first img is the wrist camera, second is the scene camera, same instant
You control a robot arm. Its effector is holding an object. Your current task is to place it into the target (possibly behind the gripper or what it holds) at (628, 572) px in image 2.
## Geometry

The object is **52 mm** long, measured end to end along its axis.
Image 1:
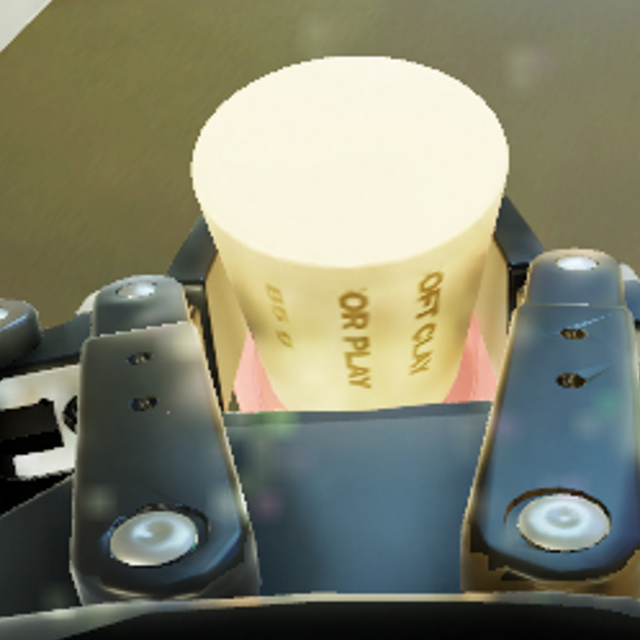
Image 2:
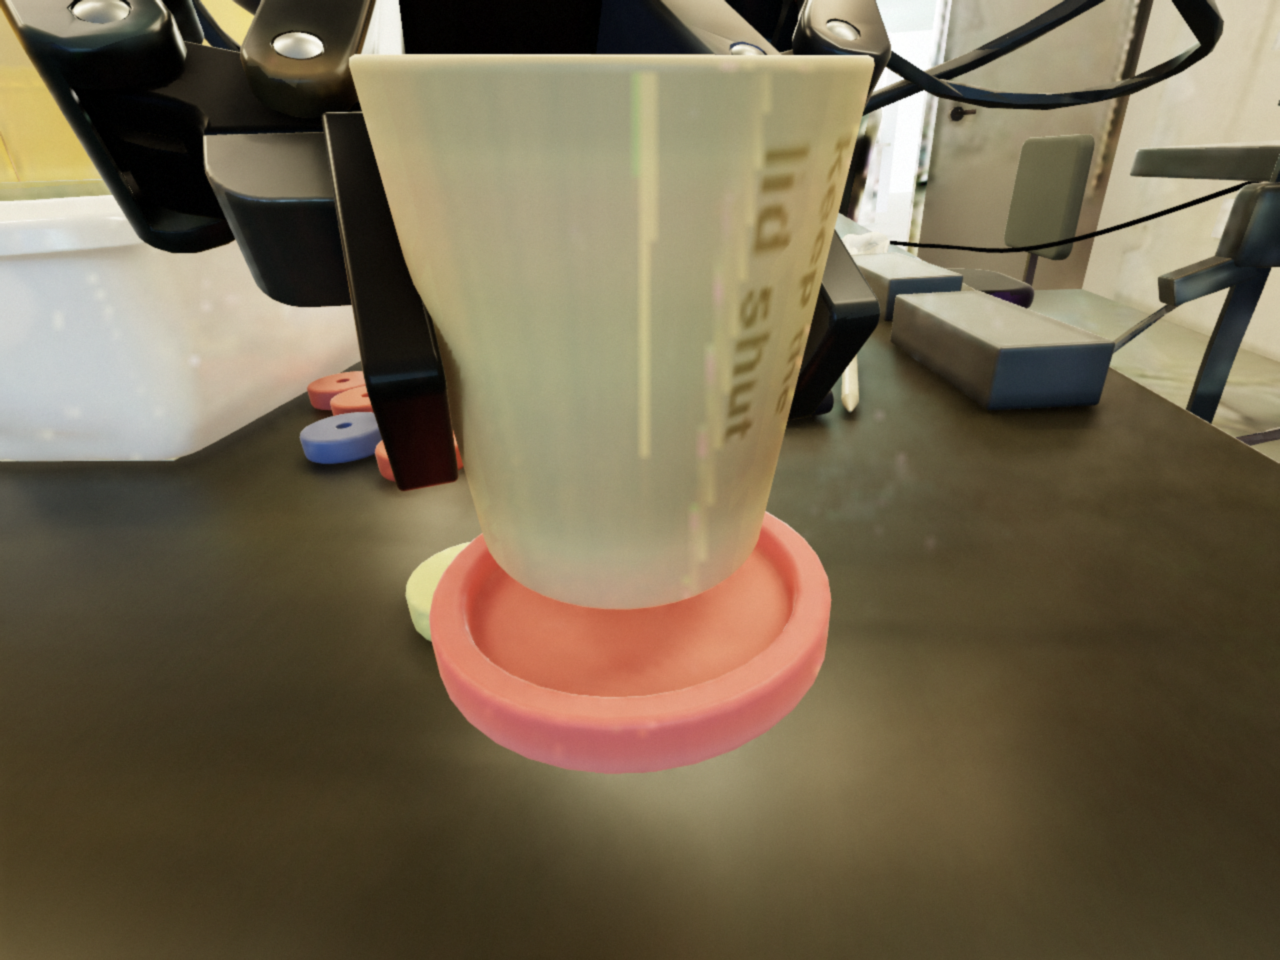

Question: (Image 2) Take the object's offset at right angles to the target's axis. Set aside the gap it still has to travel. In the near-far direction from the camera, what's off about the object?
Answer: It's too far from the camera.
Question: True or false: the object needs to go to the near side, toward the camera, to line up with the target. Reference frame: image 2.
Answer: True
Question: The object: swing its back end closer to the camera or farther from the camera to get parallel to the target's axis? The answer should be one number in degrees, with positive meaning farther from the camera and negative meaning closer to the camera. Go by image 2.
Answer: 7
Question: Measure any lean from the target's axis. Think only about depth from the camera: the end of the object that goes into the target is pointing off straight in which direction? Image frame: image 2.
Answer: Away from the camera
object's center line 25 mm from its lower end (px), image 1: (357, 268)
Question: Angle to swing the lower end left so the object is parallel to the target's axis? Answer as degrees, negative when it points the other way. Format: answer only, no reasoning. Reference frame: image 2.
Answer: -3
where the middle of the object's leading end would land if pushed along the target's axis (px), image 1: (363, 371)
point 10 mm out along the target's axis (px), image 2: (624, 509)
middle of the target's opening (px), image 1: (365, 360)
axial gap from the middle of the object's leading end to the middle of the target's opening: 8.0 mm
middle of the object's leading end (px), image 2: (622, 513)
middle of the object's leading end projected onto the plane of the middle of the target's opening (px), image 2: (626, 562)
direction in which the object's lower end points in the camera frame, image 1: [0.09, 0.62, 0.78]
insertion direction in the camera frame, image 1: [0.09, 0.50, 0.86]
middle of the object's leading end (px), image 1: (362, 353)
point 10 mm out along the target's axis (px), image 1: (364, 336)
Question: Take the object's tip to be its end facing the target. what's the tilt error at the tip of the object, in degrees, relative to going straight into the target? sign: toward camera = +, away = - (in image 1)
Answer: +8°
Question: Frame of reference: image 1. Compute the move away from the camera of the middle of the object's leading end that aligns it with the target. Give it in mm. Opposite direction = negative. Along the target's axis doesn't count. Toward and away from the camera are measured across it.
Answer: 2.5
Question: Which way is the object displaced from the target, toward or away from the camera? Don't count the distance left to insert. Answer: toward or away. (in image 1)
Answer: toward
